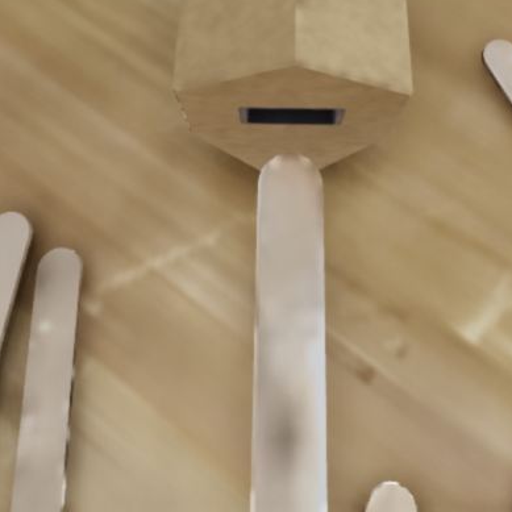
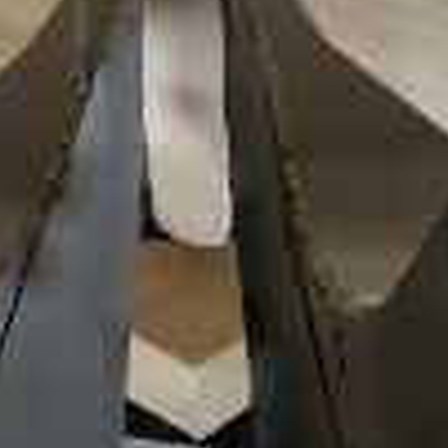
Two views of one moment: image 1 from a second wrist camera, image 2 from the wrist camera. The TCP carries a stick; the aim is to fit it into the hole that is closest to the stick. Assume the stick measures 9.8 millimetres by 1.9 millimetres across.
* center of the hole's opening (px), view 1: (291, 116)
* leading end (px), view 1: (291, 154)
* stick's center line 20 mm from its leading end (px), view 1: (290, 294)
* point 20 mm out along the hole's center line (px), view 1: (290, 238)
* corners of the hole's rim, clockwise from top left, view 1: (245, 108), (338, 109), (334, 124), (247, 122)
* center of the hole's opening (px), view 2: (192, 210)
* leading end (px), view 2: (193, 237)
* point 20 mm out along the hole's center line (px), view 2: (188, 148)
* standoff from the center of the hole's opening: 8.5 mm
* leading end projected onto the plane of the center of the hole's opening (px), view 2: (194, 261)
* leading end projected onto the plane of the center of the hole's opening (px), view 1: (291, 101)
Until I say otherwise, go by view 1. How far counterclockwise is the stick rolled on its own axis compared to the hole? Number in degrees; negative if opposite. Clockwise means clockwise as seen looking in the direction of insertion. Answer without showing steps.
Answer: -20
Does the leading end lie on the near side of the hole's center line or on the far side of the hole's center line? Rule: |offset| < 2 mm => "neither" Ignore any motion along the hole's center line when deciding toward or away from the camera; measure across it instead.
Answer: near side
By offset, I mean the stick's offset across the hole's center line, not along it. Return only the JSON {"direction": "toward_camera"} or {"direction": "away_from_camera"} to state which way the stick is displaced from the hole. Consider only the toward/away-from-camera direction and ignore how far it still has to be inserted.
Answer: {"direction": "toward_camera"}
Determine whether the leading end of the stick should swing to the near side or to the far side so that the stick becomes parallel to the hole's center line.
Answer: far side
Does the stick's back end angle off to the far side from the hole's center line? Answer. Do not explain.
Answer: yes
